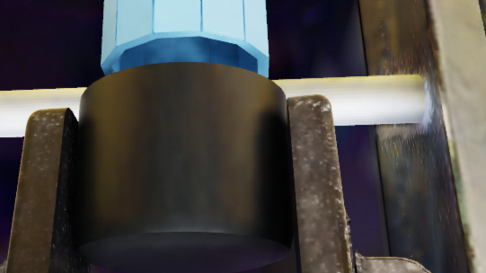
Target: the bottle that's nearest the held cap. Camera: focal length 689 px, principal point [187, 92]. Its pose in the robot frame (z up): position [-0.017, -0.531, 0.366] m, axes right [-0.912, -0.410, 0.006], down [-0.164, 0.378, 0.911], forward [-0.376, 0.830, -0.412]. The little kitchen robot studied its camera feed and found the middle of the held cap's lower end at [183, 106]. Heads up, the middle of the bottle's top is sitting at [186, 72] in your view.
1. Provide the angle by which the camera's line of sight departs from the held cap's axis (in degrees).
67.5°

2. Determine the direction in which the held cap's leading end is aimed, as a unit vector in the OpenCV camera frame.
[-0.01, -0.92, 0.40]

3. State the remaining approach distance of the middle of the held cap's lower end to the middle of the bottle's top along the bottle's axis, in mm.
7.7 mm

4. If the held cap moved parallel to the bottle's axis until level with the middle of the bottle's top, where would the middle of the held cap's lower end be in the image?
[183, 68]

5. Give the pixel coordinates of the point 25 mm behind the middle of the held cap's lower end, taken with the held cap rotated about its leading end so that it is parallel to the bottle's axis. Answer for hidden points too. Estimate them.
[183, 243]

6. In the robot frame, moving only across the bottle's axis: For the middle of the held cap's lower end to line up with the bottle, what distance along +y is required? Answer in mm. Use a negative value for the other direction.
1.2

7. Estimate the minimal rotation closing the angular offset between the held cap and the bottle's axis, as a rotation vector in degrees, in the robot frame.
[0, 1, 0]

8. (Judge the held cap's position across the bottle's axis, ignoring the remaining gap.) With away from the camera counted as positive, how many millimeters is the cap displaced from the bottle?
-1.6 mm

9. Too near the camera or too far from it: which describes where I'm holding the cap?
Too near the camera.

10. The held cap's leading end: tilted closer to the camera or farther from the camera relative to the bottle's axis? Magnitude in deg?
Closer, 0.6°
